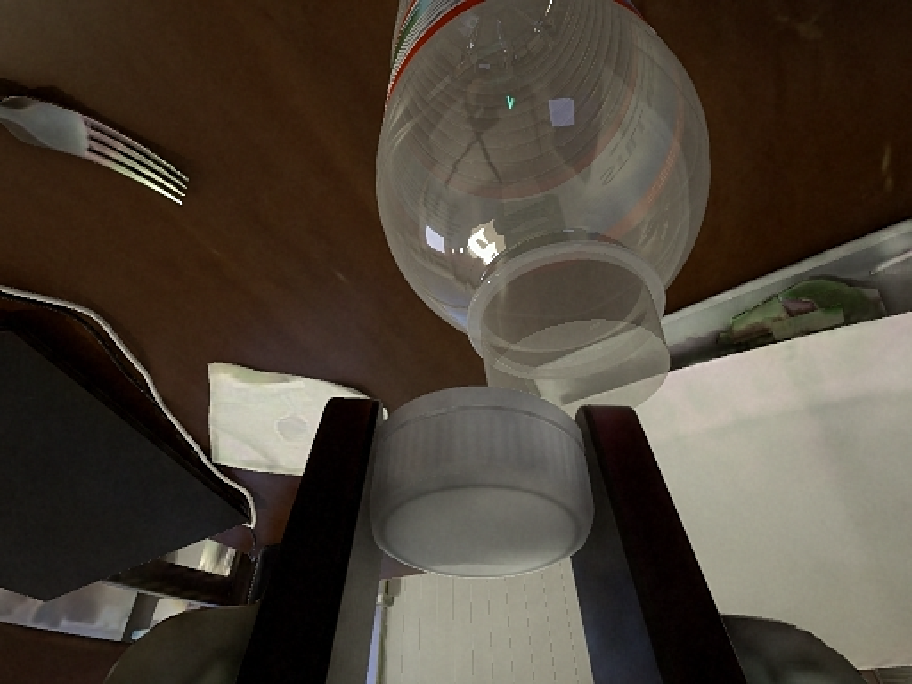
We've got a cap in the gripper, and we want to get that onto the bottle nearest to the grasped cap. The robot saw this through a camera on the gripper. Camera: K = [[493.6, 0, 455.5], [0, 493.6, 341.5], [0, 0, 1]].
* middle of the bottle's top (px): (577, 380)
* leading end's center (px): (478, 454)
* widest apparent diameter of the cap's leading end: 210 px
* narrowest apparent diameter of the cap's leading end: 122 px
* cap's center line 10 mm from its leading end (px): (479, 523)
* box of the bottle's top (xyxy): [487, 318, 670, 427]
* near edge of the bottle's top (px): (577, 319)
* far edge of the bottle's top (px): (576, 426)
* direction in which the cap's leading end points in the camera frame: [0.02, -0.68, 0.73]
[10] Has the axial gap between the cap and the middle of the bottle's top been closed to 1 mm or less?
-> no
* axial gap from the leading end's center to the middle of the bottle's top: 7.3 mm
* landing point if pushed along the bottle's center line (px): (475, 409)
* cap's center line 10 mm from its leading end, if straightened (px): (482, 526)
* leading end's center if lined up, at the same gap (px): (587, 426)
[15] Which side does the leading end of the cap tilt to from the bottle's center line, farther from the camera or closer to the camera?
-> farther
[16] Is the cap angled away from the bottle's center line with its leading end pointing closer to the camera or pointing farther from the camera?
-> farther
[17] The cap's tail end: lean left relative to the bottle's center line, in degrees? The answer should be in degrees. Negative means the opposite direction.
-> 1
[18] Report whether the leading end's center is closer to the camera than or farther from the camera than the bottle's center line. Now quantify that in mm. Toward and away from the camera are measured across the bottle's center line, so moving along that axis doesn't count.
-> 4.3 mm farther
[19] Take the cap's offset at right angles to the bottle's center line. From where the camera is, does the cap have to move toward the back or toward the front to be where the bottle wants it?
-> front
